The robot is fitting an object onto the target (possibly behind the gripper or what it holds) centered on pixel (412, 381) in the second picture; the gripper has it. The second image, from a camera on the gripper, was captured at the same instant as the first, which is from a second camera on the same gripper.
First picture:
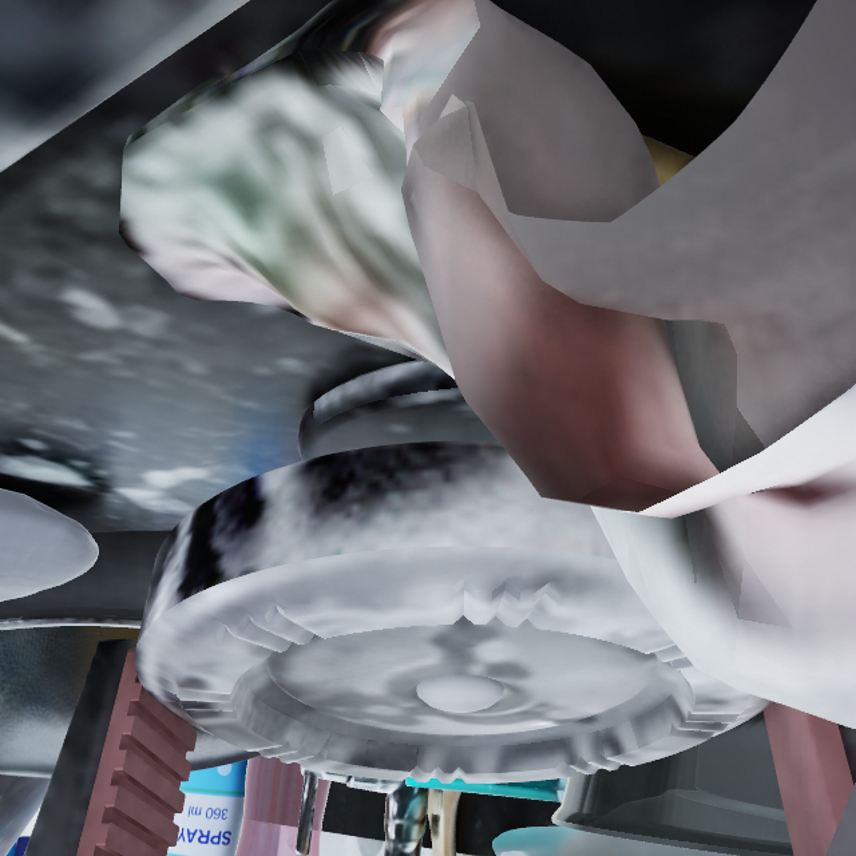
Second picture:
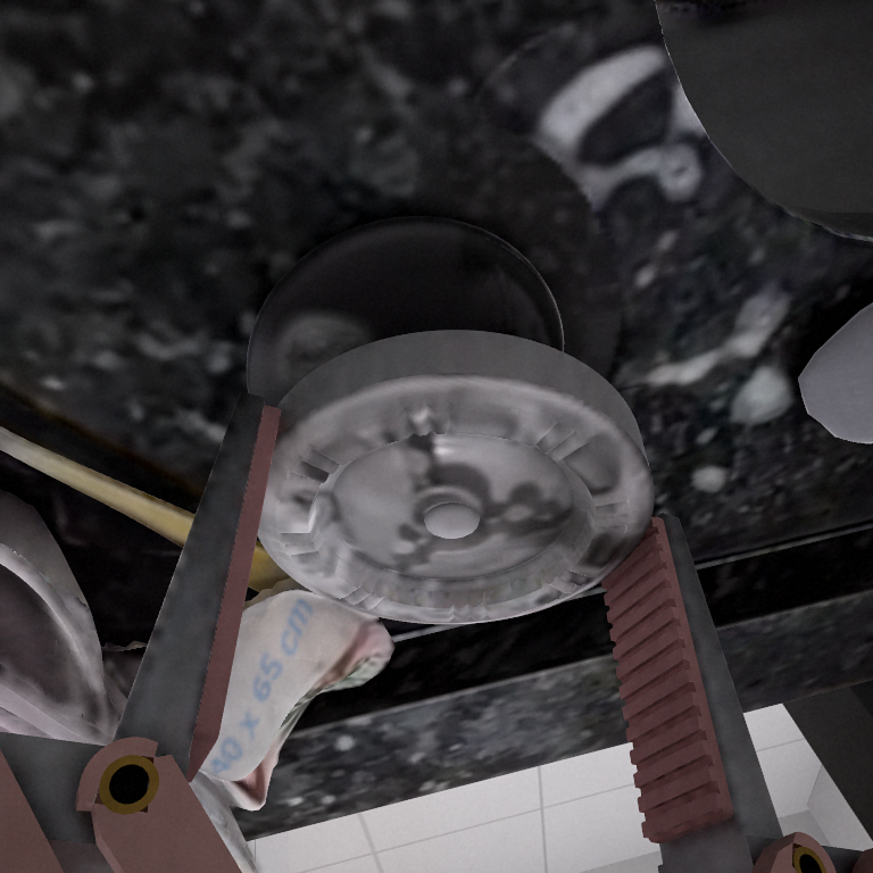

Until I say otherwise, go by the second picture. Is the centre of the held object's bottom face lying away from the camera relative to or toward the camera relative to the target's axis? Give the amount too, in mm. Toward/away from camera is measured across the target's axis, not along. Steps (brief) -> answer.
The second picture: leading end at [450, 477], target at [412, 381]
The first picture: leading end at [459, 607], target at [533, 487]
Let g be the gap along the axis, d the offset away from the second picture's camera, and s the offset to the right in the second picture
s ≈ 1.1 mm
In the second picture it looks 21.3 mm out along the axis: 0.54 g + 0.84 d - 0.01 s = 21.3
In the first picture it looks 16.1 mm out along the axis: 0.95 g - 0.23 d + 0.2 s = 16.1
Solving: g = 19.8 mm, d = 12.7 mm
Answer: 12.7 mm away
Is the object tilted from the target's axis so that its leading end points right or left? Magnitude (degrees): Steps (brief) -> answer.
Leading end at [450, 477]
10 mm back along its center line: [451, 516]
If it were straight, that would be at [461, 509]
The difference has a component of 11.4 px left
At about 5.1 px/mm, that's 11.4 / 5.1 = 2.2 mm
Its tail end leans asin(2.2 / 10) = 13° that way, so its leading end points right
Answer: 13° right
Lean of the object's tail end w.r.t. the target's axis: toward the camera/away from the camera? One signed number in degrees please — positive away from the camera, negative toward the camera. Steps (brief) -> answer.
If it were straight, the object would be seen about 41° from end-on
It's seen about 49° from end-on
Its tail end leans 49 - 41 = 8° away from the camera, so its leading end points toward the camera
Answer: 8
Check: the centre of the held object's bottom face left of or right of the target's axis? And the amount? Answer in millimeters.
1.1 mm right
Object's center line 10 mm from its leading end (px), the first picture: [460, 682]
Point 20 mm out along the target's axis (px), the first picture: [528, 625]
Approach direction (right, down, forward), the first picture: [0.08, -0.93, 0.36]
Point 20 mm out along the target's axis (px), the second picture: [430, 434]
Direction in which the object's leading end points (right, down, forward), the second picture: [-0.01, -0.72, 0.69]
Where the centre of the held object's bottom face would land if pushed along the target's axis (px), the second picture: [432, 424]
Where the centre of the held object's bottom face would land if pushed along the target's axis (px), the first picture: [469, 464]
